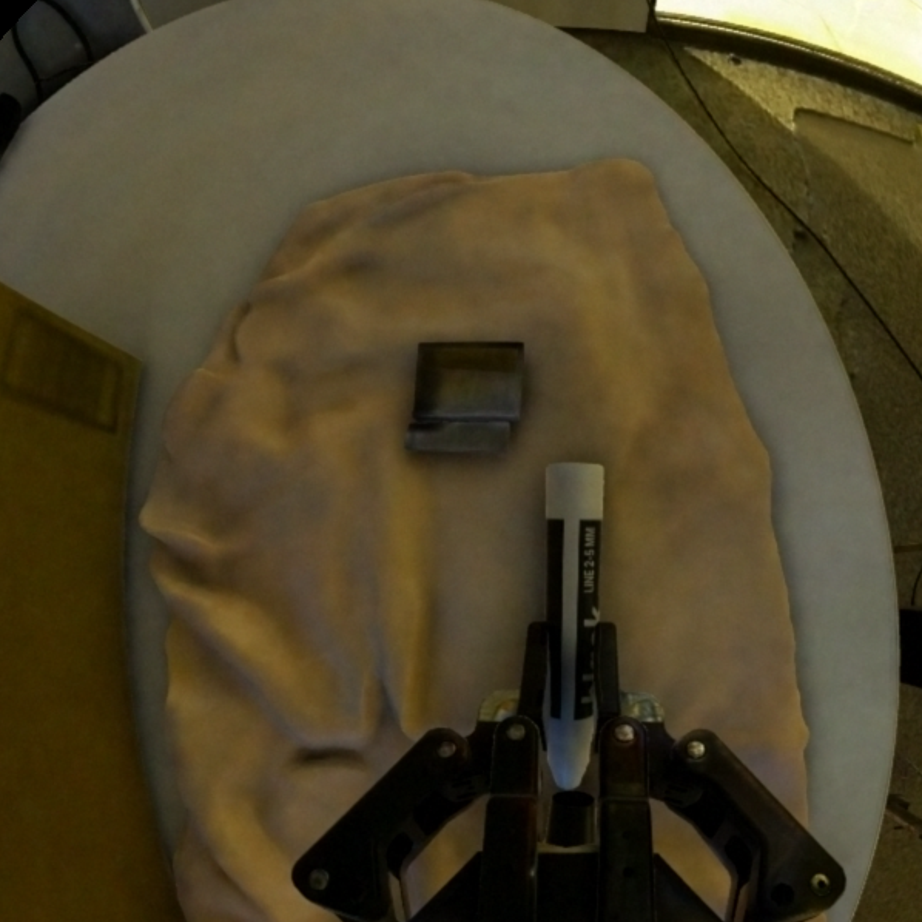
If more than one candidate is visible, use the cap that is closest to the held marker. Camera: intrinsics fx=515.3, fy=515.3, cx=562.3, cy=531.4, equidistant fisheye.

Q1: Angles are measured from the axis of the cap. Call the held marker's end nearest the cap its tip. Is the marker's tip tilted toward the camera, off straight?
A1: No.
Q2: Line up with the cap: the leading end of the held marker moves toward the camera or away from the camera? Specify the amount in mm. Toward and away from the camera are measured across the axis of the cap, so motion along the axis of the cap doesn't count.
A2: 0.2 mm toward
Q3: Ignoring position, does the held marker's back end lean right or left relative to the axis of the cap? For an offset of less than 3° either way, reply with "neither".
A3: neither
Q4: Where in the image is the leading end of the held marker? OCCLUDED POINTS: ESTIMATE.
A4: (567, 783)
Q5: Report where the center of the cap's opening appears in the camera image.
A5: (573, 798)
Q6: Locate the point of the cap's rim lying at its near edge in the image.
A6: (572, 807)
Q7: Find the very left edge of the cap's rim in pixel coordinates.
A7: (552, 797)
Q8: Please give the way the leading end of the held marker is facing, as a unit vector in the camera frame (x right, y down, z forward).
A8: [-0.02, 1.00, 0.04]
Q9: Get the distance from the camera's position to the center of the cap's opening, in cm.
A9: 19.0 cm
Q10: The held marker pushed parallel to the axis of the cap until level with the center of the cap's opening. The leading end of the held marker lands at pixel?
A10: (566, 798)
